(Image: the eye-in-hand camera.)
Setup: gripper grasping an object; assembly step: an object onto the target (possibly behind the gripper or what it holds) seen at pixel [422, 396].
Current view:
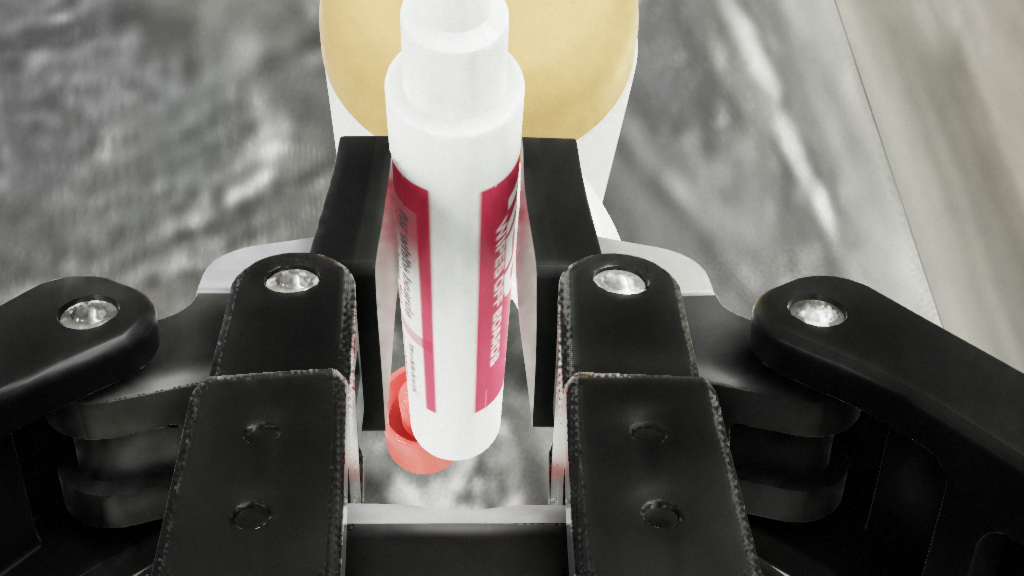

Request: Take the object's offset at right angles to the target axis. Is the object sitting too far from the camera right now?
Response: No
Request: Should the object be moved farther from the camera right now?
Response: Yes
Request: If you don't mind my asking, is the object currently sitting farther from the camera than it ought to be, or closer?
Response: closer
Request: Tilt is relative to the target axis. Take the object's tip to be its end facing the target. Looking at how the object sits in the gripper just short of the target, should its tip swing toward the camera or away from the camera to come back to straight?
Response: Its tip should swing 7° away from the camera.
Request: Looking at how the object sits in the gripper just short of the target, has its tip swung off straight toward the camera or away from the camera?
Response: Its tip has swung 7° toward the camera.
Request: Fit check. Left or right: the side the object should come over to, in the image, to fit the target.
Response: Left
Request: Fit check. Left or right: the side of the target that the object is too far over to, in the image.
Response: Right
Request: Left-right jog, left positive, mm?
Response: 6 mm
